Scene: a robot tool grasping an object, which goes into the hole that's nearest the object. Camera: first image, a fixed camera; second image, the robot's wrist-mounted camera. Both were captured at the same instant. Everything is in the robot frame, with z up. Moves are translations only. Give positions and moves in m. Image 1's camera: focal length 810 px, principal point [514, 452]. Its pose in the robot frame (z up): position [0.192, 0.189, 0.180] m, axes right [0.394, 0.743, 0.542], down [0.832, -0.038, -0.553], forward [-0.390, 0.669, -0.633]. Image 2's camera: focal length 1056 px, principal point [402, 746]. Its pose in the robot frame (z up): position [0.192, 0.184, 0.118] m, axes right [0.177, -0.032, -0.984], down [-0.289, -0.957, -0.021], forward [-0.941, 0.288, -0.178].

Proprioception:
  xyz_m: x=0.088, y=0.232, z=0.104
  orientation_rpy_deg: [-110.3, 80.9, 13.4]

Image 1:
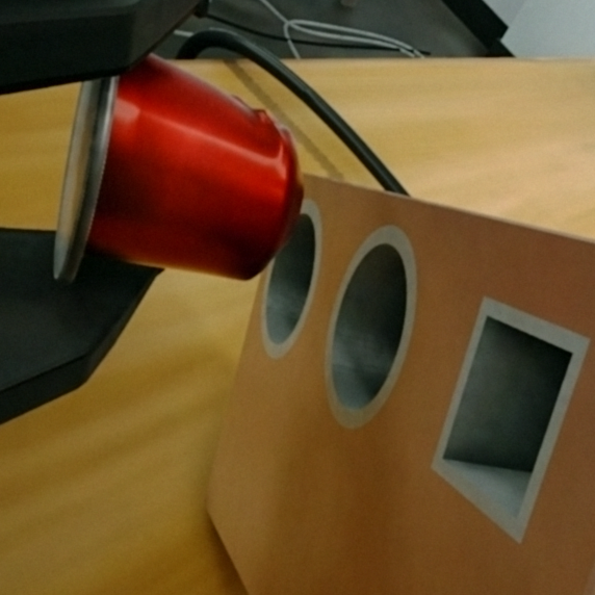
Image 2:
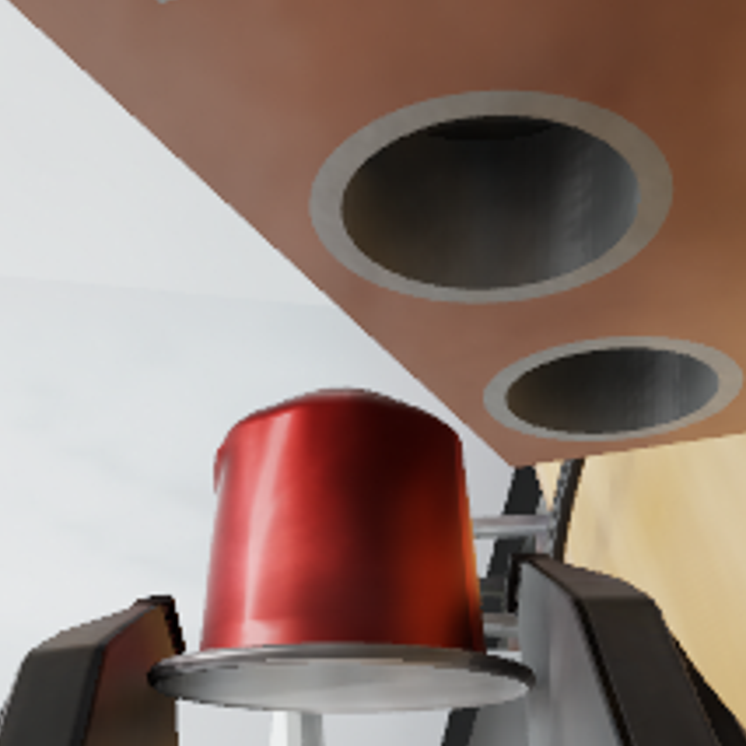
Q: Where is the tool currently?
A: x=0.088, y=0.232, z=0.104
